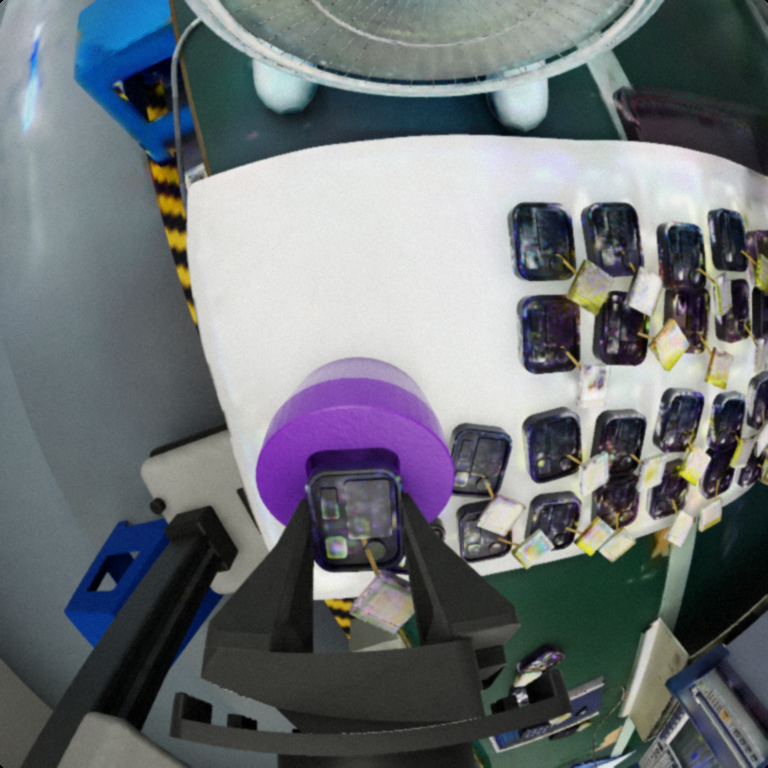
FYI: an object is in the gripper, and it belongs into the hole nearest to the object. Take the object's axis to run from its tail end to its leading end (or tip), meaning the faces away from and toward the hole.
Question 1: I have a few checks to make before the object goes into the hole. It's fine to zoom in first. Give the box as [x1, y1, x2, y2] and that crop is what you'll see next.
[230, 410, 400, 580]
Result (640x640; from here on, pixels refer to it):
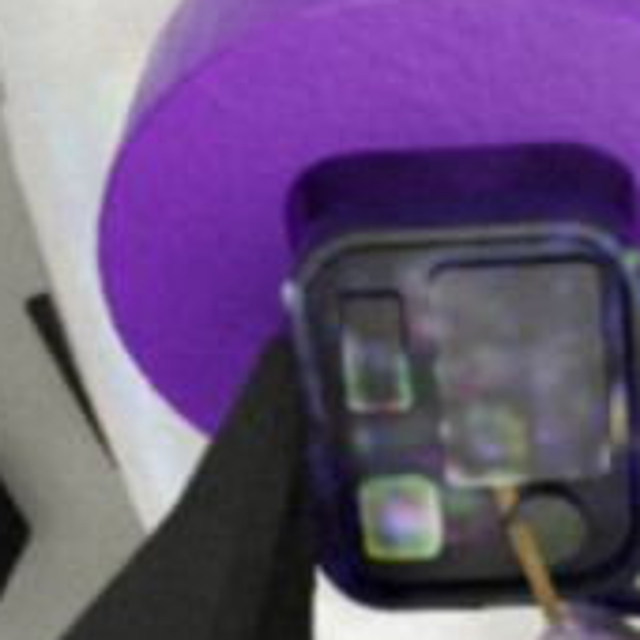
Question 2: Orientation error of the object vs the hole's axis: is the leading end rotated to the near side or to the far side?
Far side
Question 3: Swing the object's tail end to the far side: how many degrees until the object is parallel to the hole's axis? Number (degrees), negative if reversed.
+26
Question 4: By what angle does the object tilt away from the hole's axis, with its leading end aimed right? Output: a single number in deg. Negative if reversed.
0
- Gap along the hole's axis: 13.5 mm
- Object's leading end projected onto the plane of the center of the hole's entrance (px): (474, 304)
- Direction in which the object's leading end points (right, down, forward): [-0.07, -0.06, 1.00]
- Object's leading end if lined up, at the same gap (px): (472, 383)
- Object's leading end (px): (475, 384)
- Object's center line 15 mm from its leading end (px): (475, 437)
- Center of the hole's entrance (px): (471, 303)
